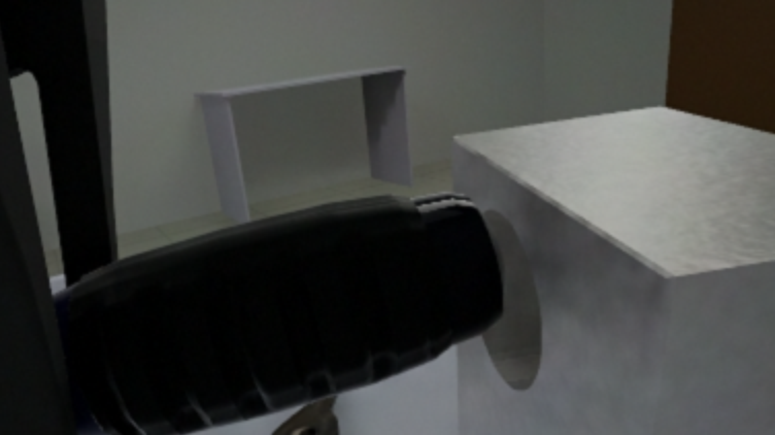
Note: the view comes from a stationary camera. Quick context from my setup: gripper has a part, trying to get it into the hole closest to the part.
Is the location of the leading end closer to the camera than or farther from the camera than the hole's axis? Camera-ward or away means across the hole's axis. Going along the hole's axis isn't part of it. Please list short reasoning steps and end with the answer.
Leading end at (491, 255), hole at (500, 300)
Gap along the axis ≈ 6.2 mm
Pushed straight in, it lands at (523, 250)
Its miss has a component of 30.8 px closer to the camera
Scale that way ≈ 1.84 px/mm
Offset = 30.8 / 1.84 = 16.7 mm
=> Closer
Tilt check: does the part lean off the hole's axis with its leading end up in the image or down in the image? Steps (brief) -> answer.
Leading end at (491, 255)
50 mm back along its center line: (232, 324)
If it were straight, that would be at (224, 297)
The difference has a component of 28.4 px down in the image
At about 5.45 px/mm, that's 28.4 / 5.45 = 5.2 mm
Its back end leans asin(5.2 / 50) = 6° that way, so its leading end points up in the image
=> Up
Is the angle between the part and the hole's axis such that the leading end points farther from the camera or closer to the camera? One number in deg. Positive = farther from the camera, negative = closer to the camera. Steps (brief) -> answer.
If it were straight, the part would be seen about 71° from end-on
It's seen about 74° from end-on
Its back end leans 74 - 71 = 3° farther from the camera, so its leading end points closer to the camera
=> -3
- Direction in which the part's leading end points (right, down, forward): [0.97, -0.26, 0.01]
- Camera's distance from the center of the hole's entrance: 13.3 cm
